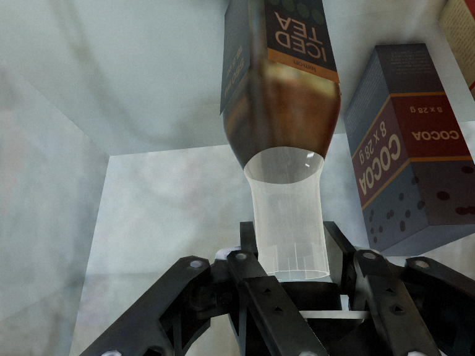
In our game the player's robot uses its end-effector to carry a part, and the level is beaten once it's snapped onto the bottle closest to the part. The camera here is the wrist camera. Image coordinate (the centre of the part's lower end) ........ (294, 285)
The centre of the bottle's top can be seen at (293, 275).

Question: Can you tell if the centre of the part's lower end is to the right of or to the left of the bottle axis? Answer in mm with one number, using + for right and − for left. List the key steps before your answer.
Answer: Leading end at (294, 285), bottle at (293, 275)
Gap along the axis ≈ 4.9 mm
Pushed straight on, it lands at (293, 275)
Its miss has a component of 0.2 px right
Scale that way ≈ 2.05 px/mm
Offset = 0.2 / 2.05 = 0.1 mm
Final answer: 0.1

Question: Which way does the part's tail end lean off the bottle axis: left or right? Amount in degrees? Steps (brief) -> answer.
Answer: Leading end at (294, 285)
10 mm back along its center line: (296, 308)
If it were straight, that would be at (296, 308)
The difference has a component of 0.2 px left
At about 2.16 px/mm, that's 0.2 / 2.16 = 0.1 mm
Its tail end leans asin(0.1 / 10) = 1° that way, so its leading end points right
Final answer: 1° left

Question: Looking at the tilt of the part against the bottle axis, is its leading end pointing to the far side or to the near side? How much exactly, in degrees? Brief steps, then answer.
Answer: If it were straight, the part would be seen about 85° from end-on
It's seen about 85° from end-on
Its tail end leans 85 - 85 = 0°
Final answer: 0°

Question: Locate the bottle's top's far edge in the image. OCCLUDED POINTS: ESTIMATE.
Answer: (293, 280)

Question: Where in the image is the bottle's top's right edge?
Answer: (330, 274)

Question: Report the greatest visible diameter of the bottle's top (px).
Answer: 72

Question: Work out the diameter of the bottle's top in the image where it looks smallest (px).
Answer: 9

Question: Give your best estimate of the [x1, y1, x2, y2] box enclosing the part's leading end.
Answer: [252, 281, 338, 289]

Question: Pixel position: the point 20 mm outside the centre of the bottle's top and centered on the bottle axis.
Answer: (297, 320)

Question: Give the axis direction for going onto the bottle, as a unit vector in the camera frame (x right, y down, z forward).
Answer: [-0.01, -0.90, 0.43]

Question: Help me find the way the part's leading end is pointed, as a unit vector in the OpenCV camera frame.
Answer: [-0.01, -0.91, 0.43]

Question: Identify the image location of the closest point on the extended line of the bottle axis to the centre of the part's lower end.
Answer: (294, 286)
